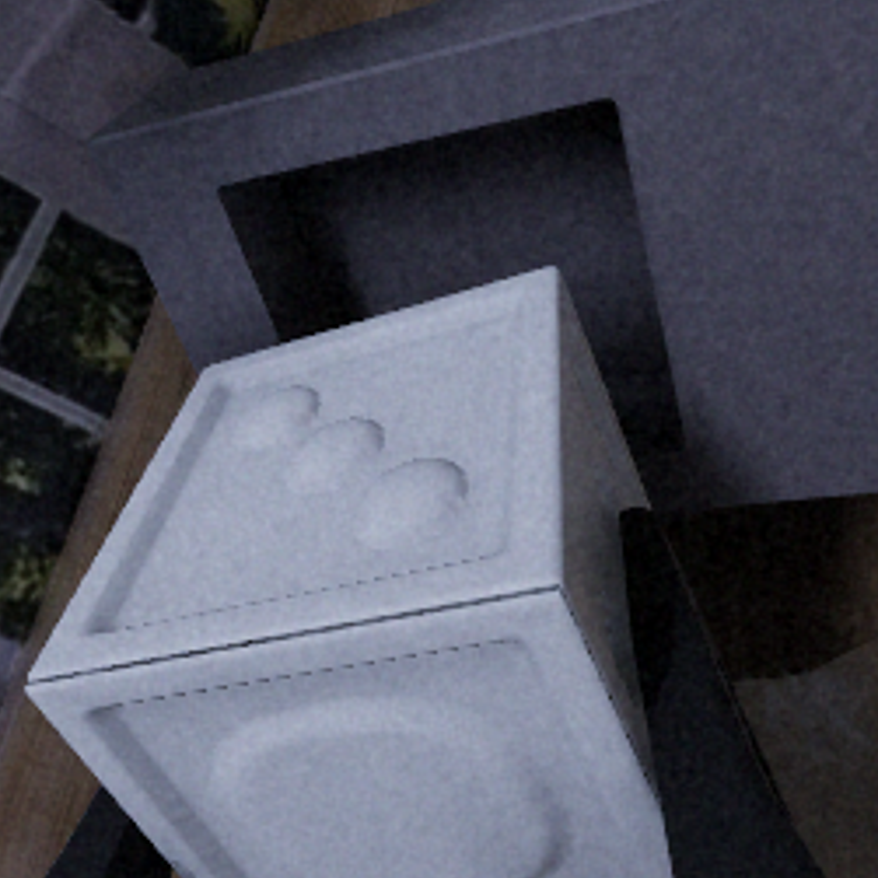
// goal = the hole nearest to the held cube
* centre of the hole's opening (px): (457, 322)
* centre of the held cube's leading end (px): (441, 464)
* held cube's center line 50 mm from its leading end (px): (389, 797)
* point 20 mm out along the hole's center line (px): (436, 410)
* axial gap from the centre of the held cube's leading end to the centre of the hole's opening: 5.4 mm
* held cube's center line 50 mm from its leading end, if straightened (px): (370, 800)
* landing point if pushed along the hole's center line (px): (447, 440)
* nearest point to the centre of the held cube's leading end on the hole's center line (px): (452, 343)
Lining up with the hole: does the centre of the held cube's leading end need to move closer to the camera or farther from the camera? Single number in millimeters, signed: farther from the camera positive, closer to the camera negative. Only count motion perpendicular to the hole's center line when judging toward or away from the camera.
-21.3
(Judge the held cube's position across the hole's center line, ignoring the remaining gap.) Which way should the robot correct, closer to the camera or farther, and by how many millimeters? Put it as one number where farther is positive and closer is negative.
-21.3 mm
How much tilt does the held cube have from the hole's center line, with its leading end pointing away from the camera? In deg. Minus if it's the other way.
+1
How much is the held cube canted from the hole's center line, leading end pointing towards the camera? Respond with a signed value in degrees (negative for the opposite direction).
-1
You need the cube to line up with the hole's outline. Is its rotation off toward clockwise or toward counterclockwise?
It's off toward counterclockwise.
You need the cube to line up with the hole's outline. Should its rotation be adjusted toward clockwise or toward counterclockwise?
It should be adjusted toward clockwise.
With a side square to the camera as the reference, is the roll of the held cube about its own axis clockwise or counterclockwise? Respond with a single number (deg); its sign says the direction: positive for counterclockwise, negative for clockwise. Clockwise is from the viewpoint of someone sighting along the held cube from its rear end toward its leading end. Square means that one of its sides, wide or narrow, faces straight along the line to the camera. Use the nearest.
+29
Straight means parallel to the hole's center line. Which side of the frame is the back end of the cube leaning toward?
Right
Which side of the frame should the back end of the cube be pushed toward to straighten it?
Left
